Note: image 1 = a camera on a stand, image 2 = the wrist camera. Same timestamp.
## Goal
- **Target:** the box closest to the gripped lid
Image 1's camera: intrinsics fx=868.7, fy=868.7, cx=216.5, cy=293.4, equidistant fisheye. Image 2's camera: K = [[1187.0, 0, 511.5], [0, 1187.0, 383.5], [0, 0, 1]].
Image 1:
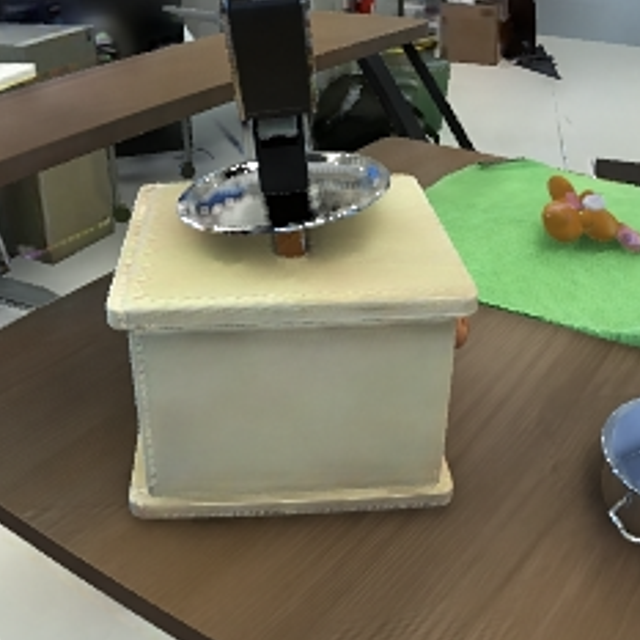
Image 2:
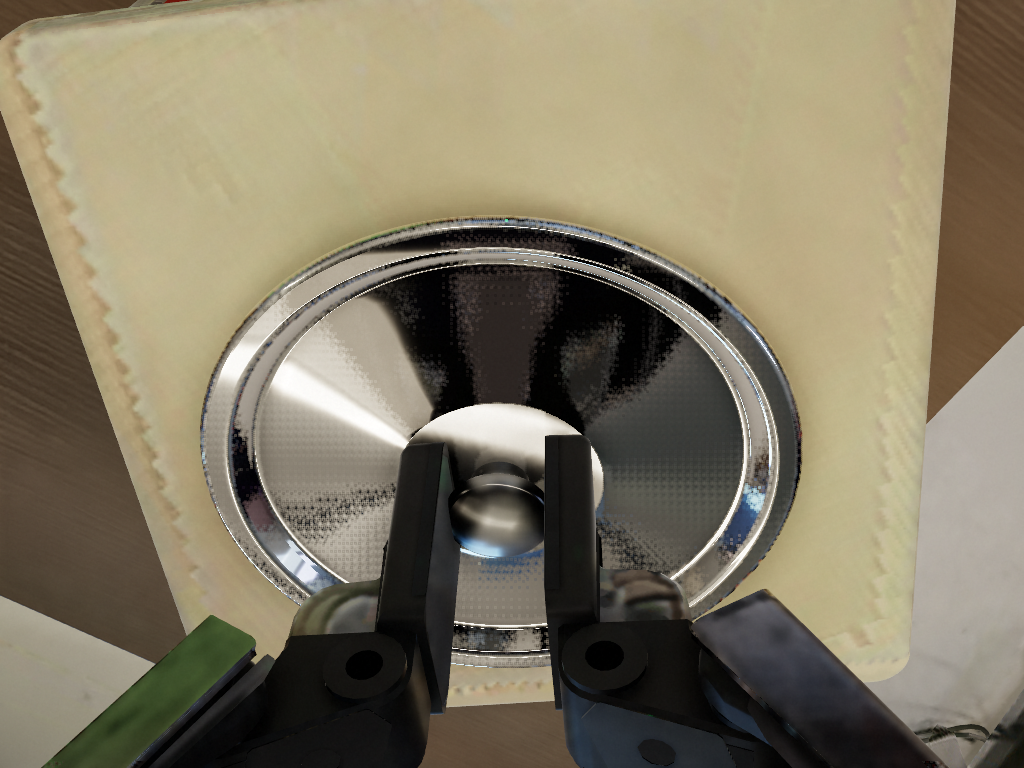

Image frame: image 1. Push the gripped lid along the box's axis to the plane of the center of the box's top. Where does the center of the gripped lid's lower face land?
(284, 229)
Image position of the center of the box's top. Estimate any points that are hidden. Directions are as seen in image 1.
(285, 229)
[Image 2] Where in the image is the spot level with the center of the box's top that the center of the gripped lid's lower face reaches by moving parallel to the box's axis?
(505, 409)
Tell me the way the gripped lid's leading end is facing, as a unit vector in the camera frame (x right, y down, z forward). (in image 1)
[0.17, 0.88, 0.44]
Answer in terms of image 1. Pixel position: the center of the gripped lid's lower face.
(283, 194)
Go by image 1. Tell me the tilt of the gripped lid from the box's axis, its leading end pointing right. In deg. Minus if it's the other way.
+7
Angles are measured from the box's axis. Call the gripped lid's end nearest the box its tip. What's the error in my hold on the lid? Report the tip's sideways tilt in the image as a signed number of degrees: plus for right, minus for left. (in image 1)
7°
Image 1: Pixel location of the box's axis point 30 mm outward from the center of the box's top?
(283, 168)
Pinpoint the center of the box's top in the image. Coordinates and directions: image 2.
(509, 408)
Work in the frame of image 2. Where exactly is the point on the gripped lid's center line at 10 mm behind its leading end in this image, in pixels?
(498, 507)
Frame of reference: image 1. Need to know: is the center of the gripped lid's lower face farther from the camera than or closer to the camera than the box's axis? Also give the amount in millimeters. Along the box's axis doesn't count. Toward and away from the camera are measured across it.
0.9 mm farther
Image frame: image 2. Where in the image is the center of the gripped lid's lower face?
(500, 465)
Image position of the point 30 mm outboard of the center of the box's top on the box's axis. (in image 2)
(502, 510)
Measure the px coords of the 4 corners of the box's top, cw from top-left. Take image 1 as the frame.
(140, 183), (413, 173), (483, 296), (102, 310)
